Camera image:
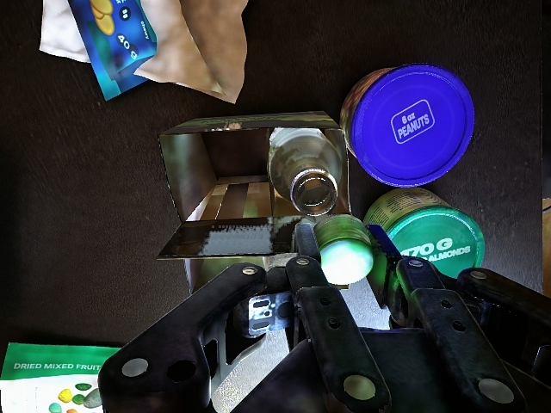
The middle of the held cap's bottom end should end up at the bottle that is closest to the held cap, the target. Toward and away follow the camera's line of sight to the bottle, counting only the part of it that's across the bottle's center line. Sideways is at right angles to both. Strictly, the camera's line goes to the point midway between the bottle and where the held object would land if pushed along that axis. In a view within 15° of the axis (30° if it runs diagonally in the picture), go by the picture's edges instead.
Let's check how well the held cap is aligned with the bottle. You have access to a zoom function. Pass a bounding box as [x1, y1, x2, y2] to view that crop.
[270, 160, 390, 280]
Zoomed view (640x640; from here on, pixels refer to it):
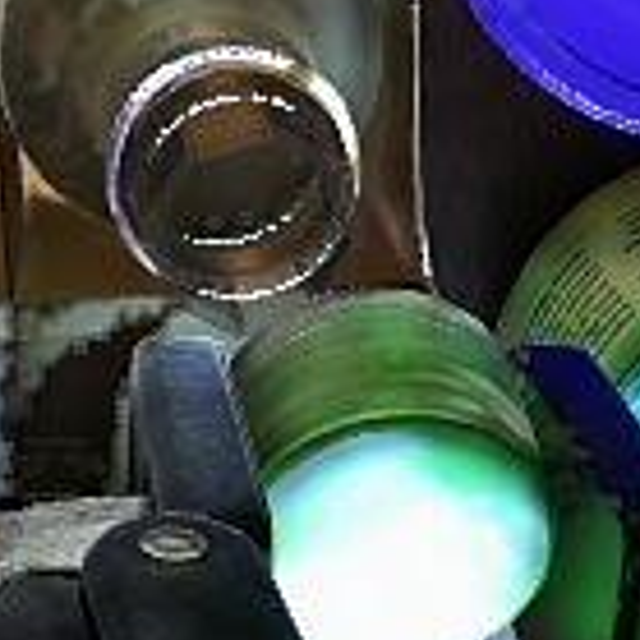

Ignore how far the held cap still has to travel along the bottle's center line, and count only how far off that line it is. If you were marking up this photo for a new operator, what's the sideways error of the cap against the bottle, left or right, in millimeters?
Right, 3 mm

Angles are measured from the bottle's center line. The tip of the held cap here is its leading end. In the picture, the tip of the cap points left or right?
right

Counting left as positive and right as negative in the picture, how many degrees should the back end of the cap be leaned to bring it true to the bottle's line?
-6°

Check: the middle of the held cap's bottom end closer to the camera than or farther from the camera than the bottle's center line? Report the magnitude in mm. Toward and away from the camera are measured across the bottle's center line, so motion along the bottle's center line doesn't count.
12 mm farther

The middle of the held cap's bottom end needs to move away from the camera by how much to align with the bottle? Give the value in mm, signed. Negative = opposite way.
-12

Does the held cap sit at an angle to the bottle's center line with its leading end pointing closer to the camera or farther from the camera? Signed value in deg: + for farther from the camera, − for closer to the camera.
-11

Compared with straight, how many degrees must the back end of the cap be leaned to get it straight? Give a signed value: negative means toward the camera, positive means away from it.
-11°

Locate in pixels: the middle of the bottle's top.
[255, 234]

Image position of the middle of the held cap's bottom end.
[363, 412]

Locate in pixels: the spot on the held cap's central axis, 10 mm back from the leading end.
[380, 486]

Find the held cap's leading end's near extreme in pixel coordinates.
[313, 295]

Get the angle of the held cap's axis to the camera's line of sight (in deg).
38

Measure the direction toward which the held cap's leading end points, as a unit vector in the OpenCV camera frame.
[0.00, -0.53, 0.85]

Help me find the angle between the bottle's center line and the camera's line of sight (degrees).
21

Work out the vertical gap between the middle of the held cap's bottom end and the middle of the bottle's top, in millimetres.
16

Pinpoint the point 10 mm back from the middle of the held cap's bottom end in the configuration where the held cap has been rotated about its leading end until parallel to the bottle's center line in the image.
[385, 464]
